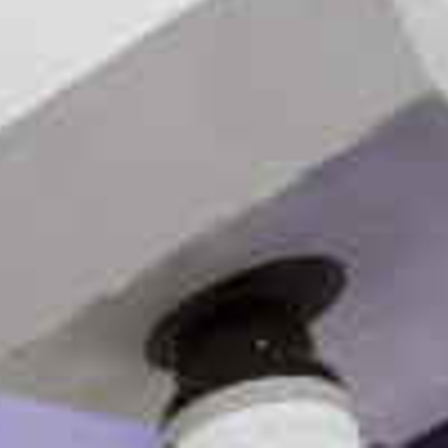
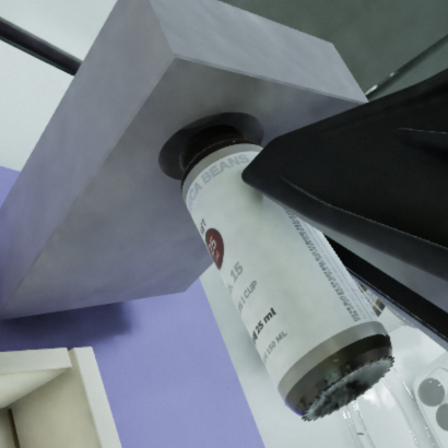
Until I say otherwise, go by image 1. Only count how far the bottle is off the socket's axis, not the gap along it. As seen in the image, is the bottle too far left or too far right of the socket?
Too far left
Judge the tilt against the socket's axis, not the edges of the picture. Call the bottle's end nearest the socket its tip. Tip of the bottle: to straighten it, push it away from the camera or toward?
Toward
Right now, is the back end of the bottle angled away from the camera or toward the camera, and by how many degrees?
Toward the camera, 7 degrees
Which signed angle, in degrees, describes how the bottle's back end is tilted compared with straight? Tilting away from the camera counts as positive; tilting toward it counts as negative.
-7°
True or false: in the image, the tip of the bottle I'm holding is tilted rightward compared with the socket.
True
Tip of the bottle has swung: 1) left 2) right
2
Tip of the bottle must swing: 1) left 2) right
1
